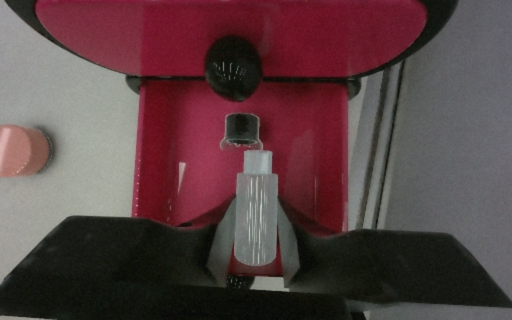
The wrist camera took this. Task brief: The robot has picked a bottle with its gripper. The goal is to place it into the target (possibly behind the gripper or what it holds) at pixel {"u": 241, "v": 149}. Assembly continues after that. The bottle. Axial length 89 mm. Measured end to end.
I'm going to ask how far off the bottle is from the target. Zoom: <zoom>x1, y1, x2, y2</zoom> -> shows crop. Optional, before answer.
<zoom>170, 120, 300, 250</zoom>
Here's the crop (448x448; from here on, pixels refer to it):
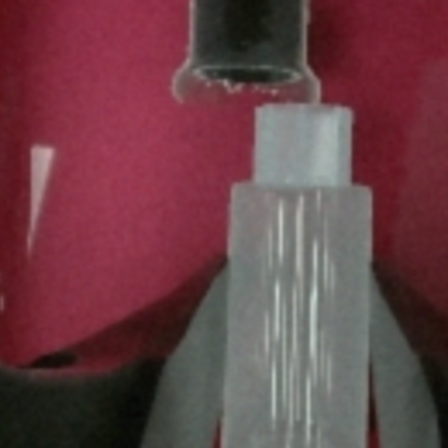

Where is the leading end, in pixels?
[303, 108]

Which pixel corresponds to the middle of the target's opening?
[247, 100]

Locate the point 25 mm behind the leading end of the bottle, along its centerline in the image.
[301, 206]

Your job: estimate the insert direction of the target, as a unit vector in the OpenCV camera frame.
[0.03, -1.00, 0.06]

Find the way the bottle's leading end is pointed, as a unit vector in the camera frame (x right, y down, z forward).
[0.03, -1.00, 0.05]

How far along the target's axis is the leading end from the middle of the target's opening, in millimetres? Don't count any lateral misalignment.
2.1 mm

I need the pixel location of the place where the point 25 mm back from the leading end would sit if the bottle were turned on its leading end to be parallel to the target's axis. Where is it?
[301, 206]

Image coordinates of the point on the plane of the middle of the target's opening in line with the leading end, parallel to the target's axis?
[304, 100]

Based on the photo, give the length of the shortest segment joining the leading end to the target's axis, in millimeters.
15.1
